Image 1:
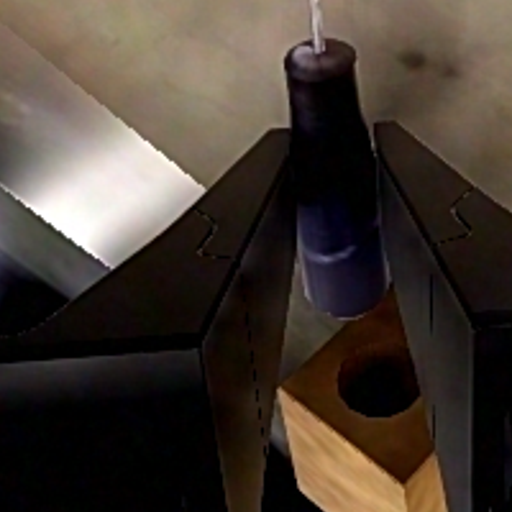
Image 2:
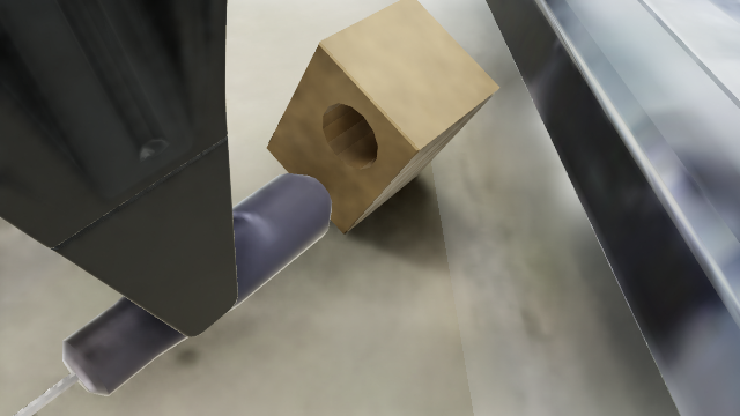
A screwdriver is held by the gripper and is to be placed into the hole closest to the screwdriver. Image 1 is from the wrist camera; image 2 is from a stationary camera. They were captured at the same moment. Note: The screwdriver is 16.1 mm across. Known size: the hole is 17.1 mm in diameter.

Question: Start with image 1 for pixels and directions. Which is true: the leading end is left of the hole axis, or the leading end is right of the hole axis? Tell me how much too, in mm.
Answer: Left, 4.0 mm
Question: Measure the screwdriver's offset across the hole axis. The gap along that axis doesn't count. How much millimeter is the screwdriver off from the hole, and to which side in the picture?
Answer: 4.0 mm to the left
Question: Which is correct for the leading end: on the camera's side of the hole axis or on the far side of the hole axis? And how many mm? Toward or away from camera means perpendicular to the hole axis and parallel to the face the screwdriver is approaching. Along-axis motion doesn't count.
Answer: Far side, 4.9 mm
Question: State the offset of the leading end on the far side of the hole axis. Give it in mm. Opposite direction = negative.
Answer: 4.9
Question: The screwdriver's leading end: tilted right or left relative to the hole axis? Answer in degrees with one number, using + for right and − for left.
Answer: -1.0
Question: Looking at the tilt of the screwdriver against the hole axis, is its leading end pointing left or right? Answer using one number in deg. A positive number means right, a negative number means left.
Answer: -1.0
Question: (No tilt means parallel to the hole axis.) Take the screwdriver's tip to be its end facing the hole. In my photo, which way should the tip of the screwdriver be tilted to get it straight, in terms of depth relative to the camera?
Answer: Away from the camera
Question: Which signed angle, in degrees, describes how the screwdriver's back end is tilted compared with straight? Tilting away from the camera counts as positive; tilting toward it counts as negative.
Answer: +1.7°
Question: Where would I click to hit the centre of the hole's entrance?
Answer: (380, 378)
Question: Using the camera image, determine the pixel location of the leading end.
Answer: (348, 299)
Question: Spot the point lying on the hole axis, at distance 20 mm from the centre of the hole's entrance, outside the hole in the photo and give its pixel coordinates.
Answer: (372, 309)
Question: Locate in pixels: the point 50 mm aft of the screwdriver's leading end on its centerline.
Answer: (324, 87)
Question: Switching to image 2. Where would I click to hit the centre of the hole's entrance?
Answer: (349, 137)
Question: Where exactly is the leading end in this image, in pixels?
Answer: (315, 194)
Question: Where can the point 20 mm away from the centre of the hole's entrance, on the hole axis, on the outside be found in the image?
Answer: (288, 177)
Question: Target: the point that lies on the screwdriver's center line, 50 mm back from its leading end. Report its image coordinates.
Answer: (116, 345)
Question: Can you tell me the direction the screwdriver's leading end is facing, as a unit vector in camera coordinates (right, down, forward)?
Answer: [0.63, -0.53, 0.57]
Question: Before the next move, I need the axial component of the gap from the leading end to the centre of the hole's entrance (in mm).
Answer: 17.6 mm
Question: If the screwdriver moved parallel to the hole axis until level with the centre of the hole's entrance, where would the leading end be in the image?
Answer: (367, 157)
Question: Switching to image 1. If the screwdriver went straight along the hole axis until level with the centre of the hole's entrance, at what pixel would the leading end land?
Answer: (357, 359)
